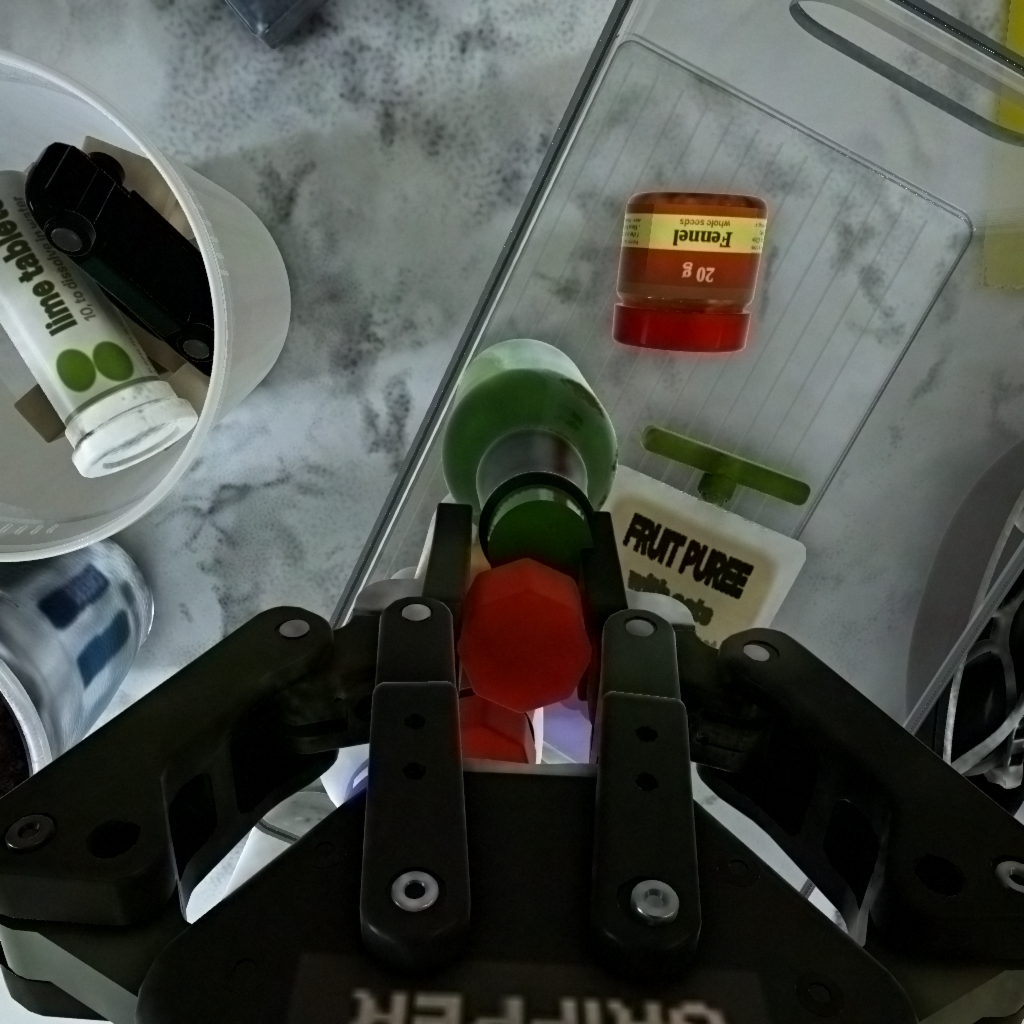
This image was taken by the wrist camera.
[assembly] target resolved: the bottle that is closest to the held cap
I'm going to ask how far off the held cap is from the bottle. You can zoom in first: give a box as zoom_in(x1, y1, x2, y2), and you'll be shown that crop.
zoom_in(360, 400, 750, 790)
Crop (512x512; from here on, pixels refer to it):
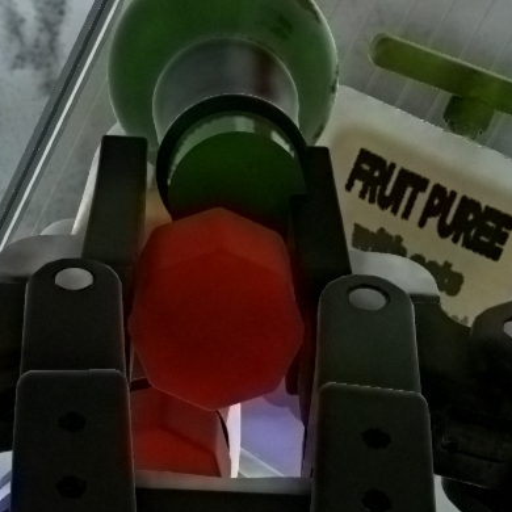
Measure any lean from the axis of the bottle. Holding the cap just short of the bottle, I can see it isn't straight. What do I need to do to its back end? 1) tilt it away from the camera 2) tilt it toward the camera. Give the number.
2
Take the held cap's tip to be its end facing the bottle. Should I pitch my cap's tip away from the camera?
Yes.
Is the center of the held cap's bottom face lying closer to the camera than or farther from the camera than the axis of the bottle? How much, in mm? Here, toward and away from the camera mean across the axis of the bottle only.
Farther, 11.4 mm
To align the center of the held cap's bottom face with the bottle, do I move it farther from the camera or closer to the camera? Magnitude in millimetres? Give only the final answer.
Closer, 11.4 mm
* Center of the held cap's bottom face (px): x=213, y=288
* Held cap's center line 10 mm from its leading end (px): x=215, y=318
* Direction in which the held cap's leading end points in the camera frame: [-0.01, -0.30, 0.95]
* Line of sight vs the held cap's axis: 24 deg
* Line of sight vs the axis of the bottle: 17 deg
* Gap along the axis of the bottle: 5.3 mm
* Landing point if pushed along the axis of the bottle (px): x=213, y=274
